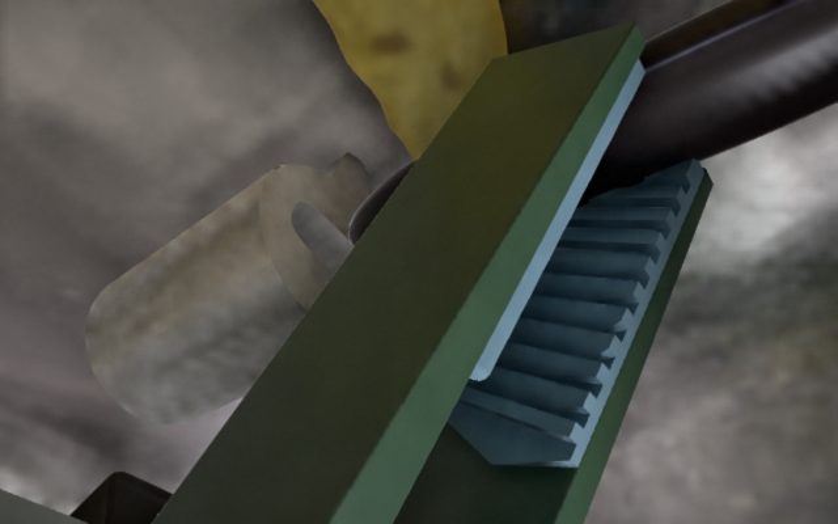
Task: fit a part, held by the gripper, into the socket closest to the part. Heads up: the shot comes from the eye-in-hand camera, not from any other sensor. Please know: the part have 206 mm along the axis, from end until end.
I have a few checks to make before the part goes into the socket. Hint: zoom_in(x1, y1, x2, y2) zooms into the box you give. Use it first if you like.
zoom_in(160, 0, 670, 510)
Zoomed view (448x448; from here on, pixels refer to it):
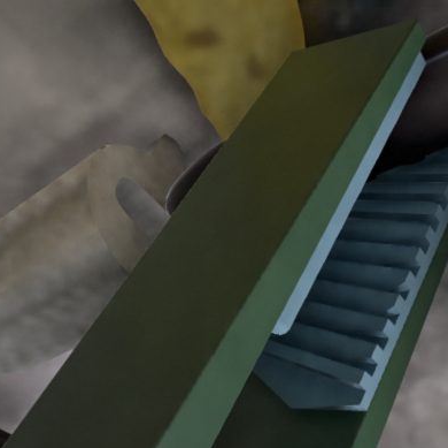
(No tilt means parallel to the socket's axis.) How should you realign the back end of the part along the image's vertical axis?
Tilt it up
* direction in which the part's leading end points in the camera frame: [-0.79, 0.32, 0.52]
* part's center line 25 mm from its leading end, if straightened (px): (271, 160)
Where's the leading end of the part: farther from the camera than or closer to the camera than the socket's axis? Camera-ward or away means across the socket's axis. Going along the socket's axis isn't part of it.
farther
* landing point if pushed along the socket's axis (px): (166, 219)
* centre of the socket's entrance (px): (152, 218)
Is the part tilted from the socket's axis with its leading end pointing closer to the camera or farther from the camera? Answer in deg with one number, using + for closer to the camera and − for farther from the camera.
-5
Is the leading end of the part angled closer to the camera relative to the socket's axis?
no
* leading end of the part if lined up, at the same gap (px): (161, 213)
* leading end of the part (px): (175, 214)
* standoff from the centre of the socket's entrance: 2.4 mm
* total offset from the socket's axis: 4.9 mm
